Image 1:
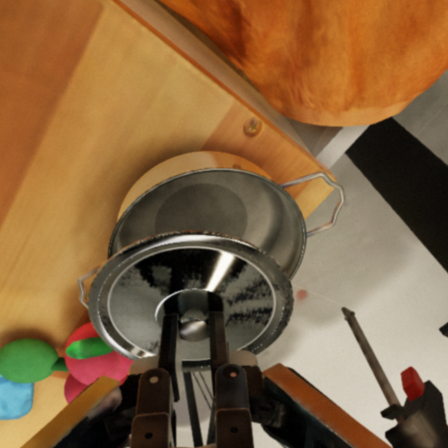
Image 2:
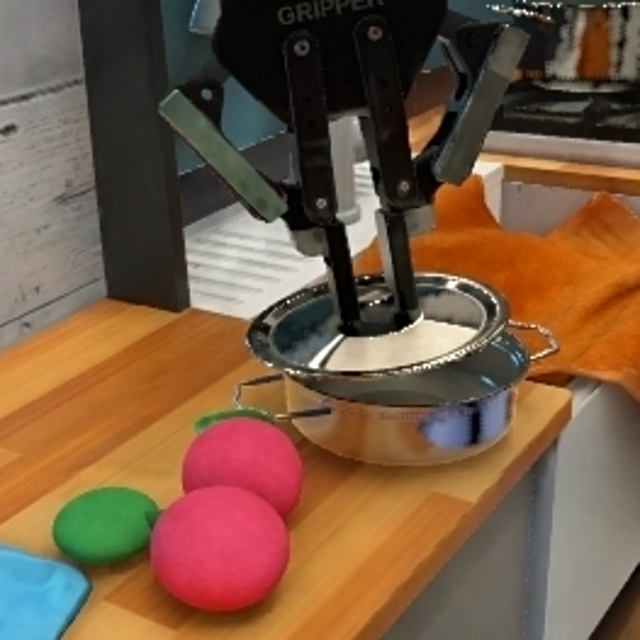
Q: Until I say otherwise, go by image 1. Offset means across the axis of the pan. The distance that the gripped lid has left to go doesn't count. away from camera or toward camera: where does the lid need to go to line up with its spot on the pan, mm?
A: toward camera, 13 mm

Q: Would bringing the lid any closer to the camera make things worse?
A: No

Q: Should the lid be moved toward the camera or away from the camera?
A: toward the camera

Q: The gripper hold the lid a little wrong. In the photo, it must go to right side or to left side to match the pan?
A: Right side

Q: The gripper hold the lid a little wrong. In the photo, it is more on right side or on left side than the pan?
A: Left side

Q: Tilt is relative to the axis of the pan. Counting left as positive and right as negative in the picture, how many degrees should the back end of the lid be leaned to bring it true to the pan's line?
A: -7°
